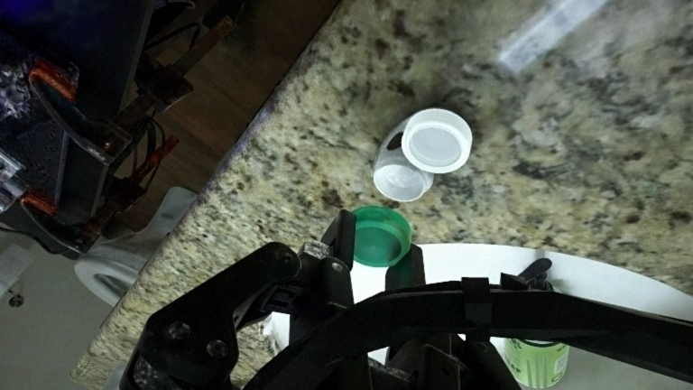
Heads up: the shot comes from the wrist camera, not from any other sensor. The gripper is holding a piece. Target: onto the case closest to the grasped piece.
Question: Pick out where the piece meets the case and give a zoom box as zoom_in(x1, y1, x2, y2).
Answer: zoom_in(270, 100, 460, 290)
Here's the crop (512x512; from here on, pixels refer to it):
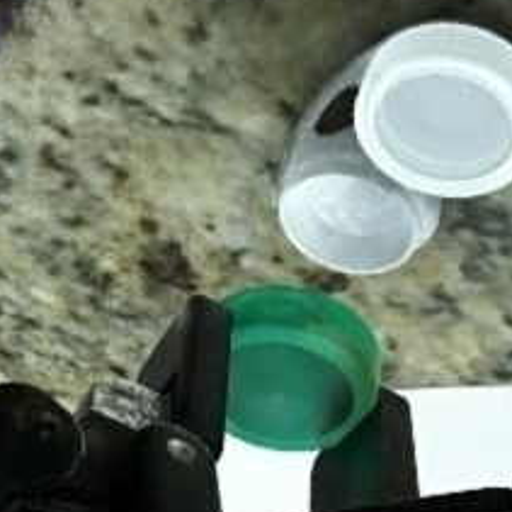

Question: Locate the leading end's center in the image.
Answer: [287, 352]

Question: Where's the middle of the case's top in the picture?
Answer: [347, 224]

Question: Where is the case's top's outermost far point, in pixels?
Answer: [331, 269]

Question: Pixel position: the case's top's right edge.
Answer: [416, 247]

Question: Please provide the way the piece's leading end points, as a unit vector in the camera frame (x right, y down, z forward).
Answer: [0.17, -0.67, 0.72]

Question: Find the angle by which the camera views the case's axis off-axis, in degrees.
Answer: 46

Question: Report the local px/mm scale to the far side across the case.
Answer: 3.7

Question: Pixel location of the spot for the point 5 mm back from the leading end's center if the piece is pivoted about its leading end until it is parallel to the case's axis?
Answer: [279, 375]

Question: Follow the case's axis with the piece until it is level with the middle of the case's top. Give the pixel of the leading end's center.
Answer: [340, 199]

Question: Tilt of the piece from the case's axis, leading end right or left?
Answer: Left

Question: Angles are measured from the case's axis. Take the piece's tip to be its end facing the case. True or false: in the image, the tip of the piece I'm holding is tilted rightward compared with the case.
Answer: False

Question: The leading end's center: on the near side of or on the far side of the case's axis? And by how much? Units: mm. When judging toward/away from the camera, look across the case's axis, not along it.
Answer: 5.6 mm to the near side

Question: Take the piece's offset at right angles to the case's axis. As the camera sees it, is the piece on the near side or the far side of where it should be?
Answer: the near side

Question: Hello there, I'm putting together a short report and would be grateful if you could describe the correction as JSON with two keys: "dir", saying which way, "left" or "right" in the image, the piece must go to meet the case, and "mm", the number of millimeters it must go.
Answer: {"dir": "right", "mm": 2.7}

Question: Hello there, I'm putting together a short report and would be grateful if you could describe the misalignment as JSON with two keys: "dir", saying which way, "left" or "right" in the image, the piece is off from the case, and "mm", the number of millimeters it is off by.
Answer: {"dir": "left", "mm": 2.7}

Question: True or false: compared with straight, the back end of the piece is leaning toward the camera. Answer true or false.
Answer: true

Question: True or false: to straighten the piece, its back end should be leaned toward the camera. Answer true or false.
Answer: false
